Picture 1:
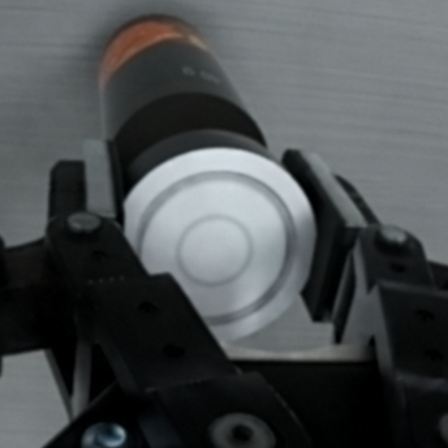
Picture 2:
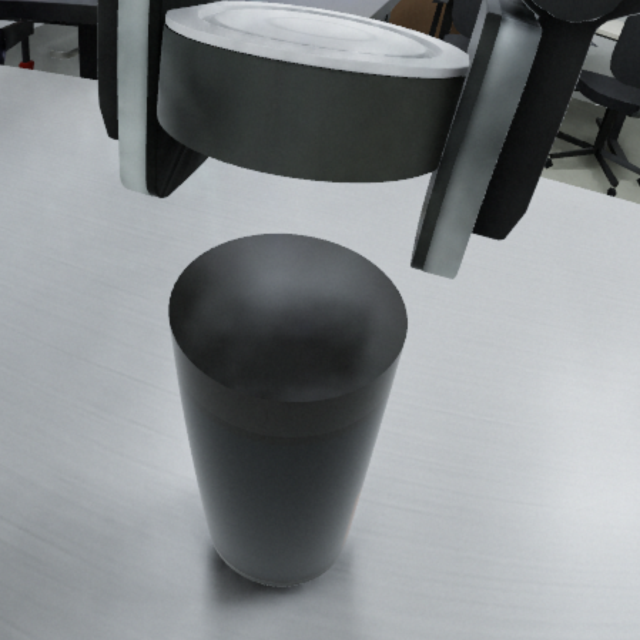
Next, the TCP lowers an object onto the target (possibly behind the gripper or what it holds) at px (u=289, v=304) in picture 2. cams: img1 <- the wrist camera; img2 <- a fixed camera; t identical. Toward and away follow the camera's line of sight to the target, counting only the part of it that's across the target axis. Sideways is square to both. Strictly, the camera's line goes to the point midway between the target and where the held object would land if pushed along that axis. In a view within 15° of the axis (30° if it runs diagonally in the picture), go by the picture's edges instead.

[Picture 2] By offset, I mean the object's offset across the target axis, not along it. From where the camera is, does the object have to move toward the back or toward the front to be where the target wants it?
front
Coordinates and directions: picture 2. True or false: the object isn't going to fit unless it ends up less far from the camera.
True
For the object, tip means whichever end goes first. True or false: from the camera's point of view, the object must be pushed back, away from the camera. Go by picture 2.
False
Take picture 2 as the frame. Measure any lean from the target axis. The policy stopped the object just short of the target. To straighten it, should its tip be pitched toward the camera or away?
Its tip should be pitched away from the camera.
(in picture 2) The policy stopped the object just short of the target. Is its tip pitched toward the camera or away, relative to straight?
Its tip is pitched toward the camera.
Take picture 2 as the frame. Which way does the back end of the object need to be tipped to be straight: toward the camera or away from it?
The back end needs to be tipped toward the camera.
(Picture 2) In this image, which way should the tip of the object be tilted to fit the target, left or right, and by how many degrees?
Right, 2.0 degrees
